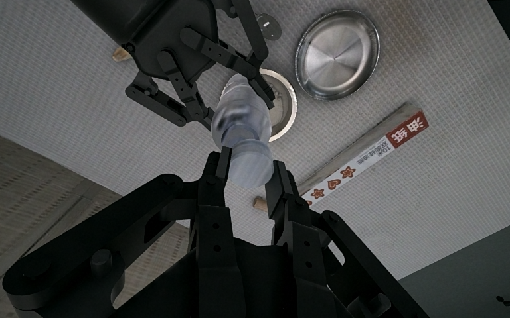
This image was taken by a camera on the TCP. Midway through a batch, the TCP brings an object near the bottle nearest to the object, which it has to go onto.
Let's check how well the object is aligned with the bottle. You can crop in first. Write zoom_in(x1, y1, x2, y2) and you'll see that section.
zoom_in(190, 110, 290, 210)
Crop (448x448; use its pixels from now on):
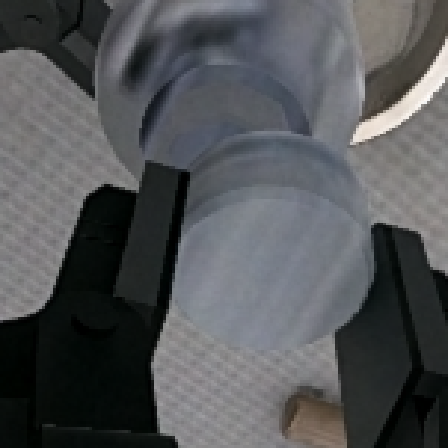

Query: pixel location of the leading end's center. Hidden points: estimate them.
(270, 213)

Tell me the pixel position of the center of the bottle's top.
(222, 179)

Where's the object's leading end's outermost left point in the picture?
(173, 208)

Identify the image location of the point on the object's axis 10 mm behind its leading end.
(269, 251)

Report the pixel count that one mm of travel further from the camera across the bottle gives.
5.1

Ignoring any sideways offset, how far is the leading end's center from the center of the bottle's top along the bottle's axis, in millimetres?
11.2 mm

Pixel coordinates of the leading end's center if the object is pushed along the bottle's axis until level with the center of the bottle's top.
(271, 179)

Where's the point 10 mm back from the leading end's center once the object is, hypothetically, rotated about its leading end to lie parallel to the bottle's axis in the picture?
(270, 247)

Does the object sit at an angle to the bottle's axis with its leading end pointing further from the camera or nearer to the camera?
nearer

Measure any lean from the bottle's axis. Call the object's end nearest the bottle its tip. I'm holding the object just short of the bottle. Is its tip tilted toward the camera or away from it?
Toward the camera.

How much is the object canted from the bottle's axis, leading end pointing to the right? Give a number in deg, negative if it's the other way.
0.2

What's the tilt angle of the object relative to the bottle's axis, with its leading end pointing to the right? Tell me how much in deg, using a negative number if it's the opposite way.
0.2
